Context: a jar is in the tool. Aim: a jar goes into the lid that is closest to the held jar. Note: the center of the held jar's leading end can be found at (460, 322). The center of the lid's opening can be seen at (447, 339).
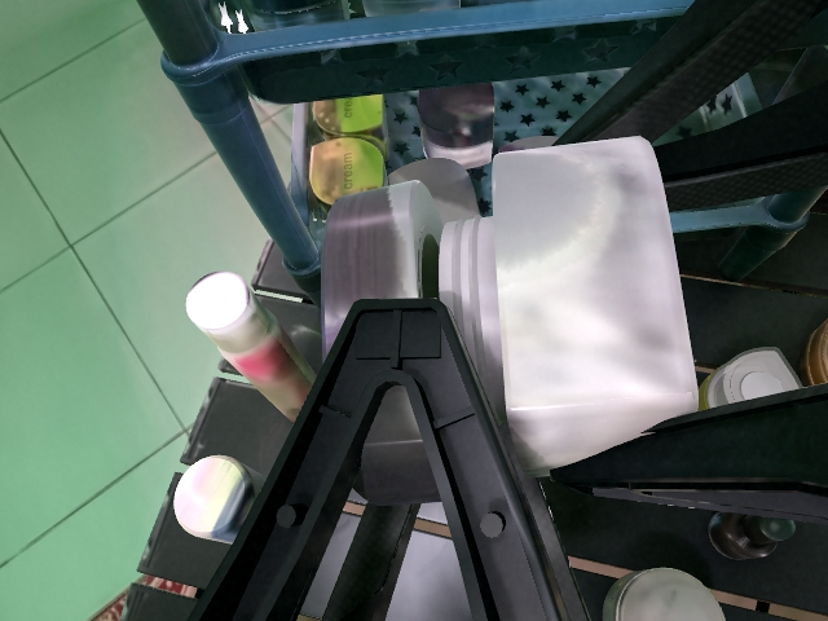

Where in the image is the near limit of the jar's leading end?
(441, 323)
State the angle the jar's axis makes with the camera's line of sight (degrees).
81
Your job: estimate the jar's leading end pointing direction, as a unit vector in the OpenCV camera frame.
[-0.97, 0.10, 0.23]
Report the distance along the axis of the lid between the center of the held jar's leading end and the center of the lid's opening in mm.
3 mm
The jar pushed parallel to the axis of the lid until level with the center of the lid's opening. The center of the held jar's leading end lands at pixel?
(445, 324)
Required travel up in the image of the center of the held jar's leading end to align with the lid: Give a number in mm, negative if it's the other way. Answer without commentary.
-3
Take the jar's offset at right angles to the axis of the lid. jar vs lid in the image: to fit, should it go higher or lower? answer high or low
low
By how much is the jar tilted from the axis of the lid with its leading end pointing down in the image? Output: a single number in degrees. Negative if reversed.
-3
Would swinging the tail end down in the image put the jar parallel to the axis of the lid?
no
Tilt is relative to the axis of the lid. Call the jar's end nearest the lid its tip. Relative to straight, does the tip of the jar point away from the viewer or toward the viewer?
away
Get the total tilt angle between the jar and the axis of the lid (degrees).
4
